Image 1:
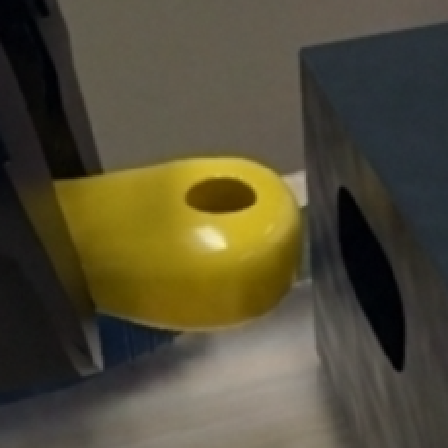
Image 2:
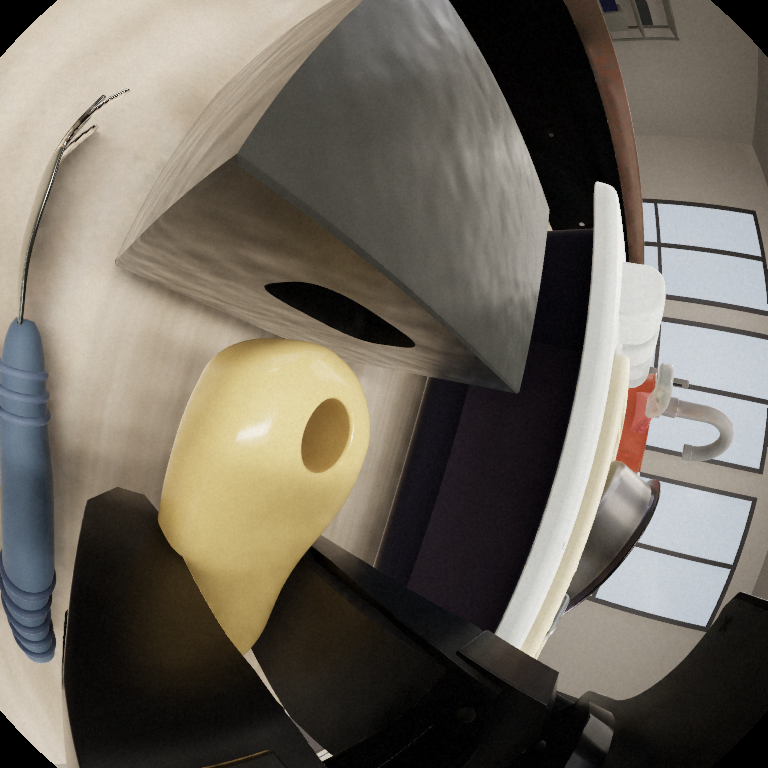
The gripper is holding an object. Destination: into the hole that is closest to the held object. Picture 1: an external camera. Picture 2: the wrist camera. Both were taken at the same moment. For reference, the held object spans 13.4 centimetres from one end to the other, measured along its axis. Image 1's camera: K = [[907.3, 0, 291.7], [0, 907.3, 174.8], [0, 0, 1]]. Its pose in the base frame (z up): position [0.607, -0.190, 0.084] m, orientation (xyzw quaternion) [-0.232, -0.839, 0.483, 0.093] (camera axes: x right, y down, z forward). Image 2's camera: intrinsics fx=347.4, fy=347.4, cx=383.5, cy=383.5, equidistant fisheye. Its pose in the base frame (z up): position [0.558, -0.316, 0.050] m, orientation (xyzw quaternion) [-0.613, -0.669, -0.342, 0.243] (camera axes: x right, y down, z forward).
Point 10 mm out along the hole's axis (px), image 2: (326, 374)
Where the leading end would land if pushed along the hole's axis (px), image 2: (330, 301)
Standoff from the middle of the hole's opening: 7.4 mm
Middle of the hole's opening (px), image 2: (344, 318)
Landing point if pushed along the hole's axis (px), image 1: (351, 223)
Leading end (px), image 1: (302, 233)

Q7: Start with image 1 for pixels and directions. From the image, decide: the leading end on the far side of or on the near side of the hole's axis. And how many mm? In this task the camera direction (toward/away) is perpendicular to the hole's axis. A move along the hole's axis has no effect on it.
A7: Far side, 3.1 mm

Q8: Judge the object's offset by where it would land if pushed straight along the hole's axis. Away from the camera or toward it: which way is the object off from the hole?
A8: away
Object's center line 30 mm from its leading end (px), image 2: (242, 546)

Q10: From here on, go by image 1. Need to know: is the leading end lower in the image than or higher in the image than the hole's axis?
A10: Higher
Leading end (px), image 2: (314, 348)

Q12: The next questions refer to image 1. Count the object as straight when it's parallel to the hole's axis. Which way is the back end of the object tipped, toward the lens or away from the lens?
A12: Away from the lens

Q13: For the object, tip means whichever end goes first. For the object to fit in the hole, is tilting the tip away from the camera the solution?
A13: Yes
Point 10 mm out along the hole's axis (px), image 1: (299, 290)
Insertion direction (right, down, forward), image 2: [0.28, -0.96, 0.09]
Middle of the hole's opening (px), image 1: (368, 275)

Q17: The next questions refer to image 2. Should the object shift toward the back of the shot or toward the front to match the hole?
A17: Toward the back

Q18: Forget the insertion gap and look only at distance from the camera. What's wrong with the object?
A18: Too close to the camera.
